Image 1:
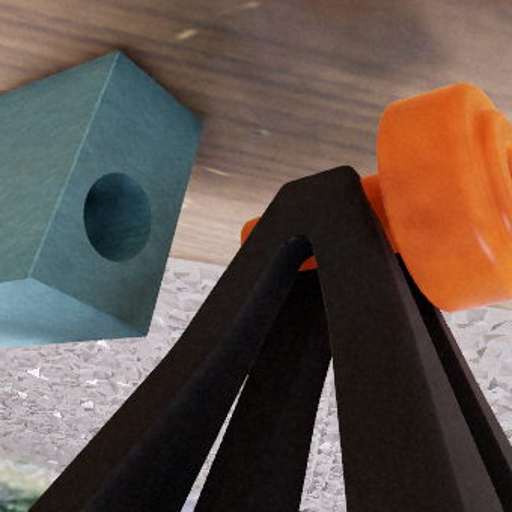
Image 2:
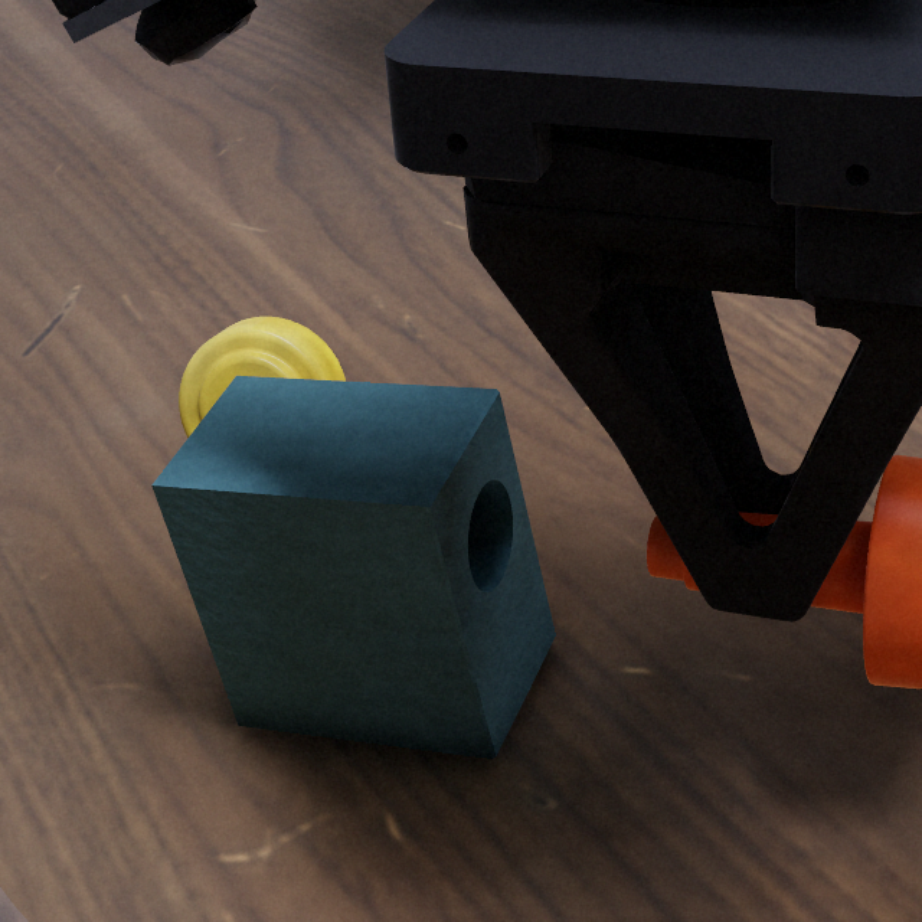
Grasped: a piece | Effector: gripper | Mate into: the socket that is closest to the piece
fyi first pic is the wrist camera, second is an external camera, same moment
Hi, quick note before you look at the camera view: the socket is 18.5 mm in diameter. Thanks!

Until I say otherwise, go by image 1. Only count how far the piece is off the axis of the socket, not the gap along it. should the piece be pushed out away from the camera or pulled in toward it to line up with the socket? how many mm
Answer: pulled in toward the camera, 2 mm
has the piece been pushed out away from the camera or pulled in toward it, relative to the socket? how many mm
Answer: pushed out away from the camera, 2 mm
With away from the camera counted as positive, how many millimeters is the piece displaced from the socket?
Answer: 2 mm
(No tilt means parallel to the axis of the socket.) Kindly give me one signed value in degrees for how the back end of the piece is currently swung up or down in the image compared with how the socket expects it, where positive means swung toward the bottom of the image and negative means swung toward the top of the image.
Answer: -4.3°
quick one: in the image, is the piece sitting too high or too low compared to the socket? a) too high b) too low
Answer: b
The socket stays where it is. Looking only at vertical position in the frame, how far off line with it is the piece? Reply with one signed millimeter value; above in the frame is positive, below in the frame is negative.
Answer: -10 mm
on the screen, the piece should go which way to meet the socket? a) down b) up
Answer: b
